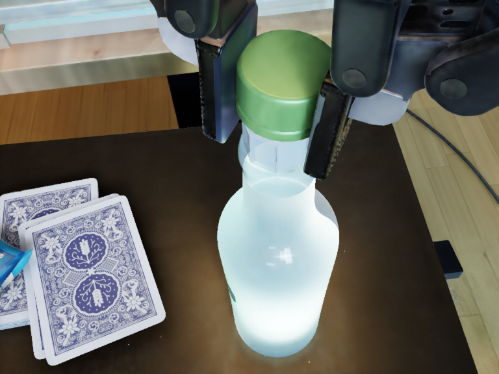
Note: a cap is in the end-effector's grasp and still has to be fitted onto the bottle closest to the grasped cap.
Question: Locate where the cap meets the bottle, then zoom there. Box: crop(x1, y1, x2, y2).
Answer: crop(210, 40, 370, 200)
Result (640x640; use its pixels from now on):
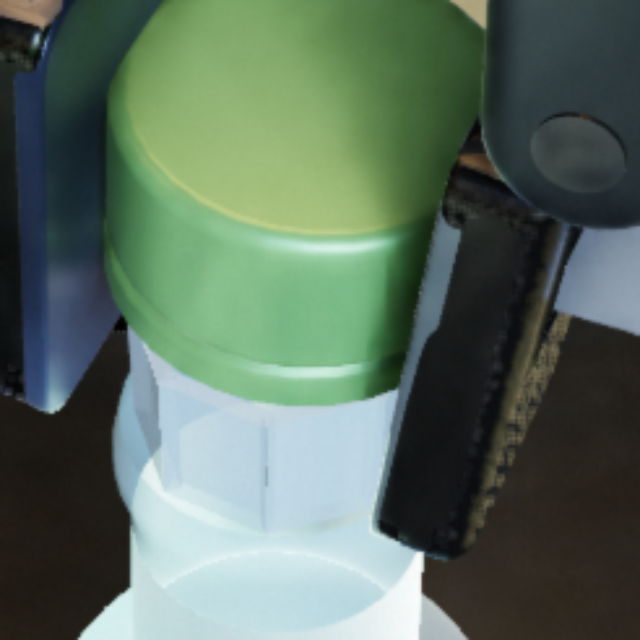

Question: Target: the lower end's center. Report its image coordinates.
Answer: [295, 255]

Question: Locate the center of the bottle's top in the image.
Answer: [280, 306]

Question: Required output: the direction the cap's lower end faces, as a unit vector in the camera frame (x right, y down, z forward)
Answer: [-0.03, 0.53, 0.85]

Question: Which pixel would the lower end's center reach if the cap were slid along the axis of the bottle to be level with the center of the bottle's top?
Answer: [294, 274]

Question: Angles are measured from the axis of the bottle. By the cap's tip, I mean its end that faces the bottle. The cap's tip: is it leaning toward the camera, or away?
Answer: away

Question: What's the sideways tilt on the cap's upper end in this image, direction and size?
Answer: Right, 4°

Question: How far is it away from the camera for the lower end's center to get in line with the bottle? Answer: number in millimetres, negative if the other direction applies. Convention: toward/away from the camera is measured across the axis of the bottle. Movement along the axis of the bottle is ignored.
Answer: -3.2

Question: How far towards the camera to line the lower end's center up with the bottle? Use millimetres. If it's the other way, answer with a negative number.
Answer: 3.2
